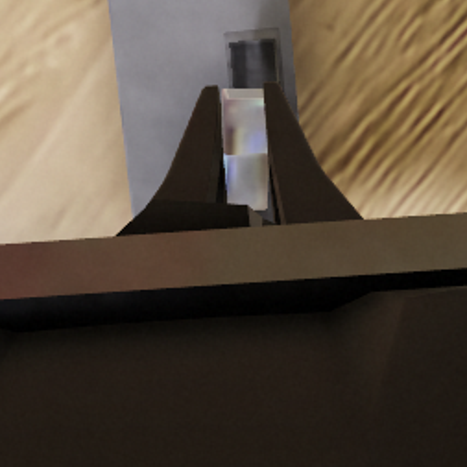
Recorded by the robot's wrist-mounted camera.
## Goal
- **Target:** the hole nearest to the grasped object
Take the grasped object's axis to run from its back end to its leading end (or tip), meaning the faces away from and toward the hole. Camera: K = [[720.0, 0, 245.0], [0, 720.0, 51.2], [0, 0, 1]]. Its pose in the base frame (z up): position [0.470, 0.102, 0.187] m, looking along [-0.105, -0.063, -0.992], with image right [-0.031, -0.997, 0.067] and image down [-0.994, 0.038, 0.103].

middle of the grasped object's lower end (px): [242, 143]
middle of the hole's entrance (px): [257, 95]
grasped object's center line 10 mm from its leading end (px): [248, 162]
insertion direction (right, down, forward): [-0.07, -0.10, 0.99]
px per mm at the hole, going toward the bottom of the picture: 4.0
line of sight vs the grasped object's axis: 24 degrees
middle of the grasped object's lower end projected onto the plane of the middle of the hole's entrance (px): [238, 128]
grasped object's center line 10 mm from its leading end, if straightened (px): [245, 154]
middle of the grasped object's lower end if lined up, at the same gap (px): [263, 107]
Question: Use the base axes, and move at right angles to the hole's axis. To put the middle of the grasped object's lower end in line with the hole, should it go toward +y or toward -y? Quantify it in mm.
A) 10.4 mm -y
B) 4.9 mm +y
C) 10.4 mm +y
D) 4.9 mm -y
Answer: D
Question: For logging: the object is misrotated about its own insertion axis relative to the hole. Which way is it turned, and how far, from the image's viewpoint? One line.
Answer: clockwise 6 degrees
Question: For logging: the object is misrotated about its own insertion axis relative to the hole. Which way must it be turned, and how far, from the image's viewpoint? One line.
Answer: counterclockwise 6 degrees
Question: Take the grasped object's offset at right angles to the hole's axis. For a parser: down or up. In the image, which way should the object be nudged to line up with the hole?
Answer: up
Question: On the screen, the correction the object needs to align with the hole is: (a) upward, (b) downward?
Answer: (a) upward
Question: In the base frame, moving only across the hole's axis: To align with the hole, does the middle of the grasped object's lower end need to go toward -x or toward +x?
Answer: +x
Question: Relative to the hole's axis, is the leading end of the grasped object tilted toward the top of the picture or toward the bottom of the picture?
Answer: up
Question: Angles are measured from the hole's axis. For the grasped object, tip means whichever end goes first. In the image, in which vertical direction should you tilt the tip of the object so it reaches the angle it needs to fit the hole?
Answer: Down
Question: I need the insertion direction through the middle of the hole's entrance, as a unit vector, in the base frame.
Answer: [0.00, 0.00, -1.00]
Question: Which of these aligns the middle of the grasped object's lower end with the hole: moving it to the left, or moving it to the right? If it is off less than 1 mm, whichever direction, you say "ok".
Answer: right
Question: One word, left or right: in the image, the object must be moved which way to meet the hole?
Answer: right
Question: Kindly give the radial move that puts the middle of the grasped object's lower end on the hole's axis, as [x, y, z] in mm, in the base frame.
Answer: [7.9, -4.9, 0.0]
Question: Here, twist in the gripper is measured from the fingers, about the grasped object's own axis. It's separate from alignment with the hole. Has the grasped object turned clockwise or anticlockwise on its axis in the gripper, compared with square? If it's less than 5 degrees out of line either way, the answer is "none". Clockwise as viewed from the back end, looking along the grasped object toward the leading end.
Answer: clockwise
